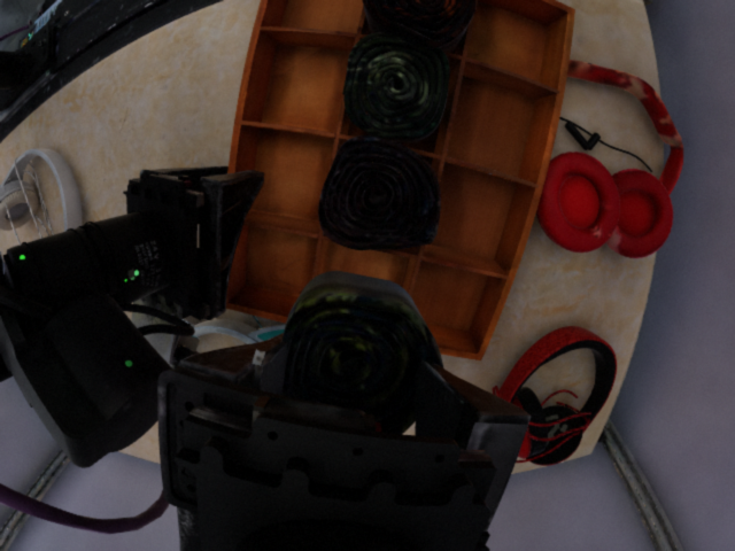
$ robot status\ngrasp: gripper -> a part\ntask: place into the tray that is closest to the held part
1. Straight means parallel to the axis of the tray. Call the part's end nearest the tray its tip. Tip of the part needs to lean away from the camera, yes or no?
No

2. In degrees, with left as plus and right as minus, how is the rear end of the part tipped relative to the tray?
-3°

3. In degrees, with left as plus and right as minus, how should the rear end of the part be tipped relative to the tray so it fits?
+3°

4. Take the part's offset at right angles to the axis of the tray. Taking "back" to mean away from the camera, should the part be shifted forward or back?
back

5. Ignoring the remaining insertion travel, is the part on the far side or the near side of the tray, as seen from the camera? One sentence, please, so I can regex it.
It is on the near side.
